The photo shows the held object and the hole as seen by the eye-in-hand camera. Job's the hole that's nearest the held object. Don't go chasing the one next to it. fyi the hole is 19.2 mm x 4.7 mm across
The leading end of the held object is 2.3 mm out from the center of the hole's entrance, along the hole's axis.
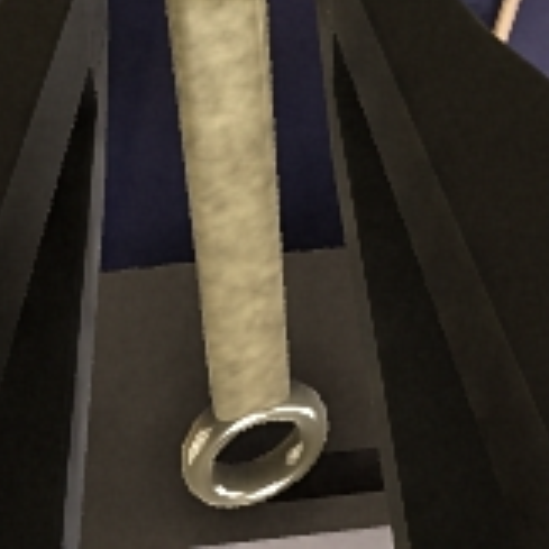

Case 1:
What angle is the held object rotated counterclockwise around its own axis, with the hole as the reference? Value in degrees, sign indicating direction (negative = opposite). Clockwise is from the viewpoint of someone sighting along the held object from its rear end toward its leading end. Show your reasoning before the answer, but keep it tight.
Across its leading end, its midline runs from (220, 503) to (297, 474)
Matched to the hole, that would run from (219, 493) to (299, 485)
So it's rolled about 13° counterclockwise
Final answer: 13
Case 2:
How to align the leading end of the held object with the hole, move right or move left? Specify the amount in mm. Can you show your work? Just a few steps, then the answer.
Leading end at (259, 489), hole at (330, 474)
Gap along the axis ≈ 2.3 mm
Pushed straight in, it lands at (260, 501)
Its miss has a component of 72.0 px left
Scale that way ≈ 8.01 px/mm
Offset = 72.0 / 8.01 = 9.0 mm
Final answer: 9.0 mm right
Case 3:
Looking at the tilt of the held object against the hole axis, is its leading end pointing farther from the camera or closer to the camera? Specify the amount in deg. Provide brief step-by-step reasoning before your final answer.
If it were straight, the held object would be seen about 28° from end-on
It's seen about 27° from end-on
Its rear end leans 28 - 27 = 1° closer to the camera, so its leading end points farther from the camera
Final answer: 1 deg farther
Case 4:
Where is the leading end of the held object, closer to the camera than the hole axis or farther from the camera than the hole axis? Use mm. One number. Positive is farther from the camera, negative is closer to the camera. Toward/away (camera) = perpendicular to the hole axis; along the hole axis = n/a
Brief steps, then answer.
Leading end at (259, 489), hole at (330, 474)
Gap along the axis ≈ 2.3 mm
Pushed straight in, it lands at (260, 501)
Its miss has a component of 18.0 px closer to the camera
Scale that way ≈ 9.65 px/mm
Offset = 18.0 / 9.65 = 1.9 mm
Final answer: -1.9
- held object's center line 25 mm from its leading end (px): (247, 355)
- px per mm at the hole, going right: 7.9
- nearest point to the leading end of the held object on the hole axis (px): (329, 462)
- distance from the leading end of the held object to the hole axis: 9.2 mm
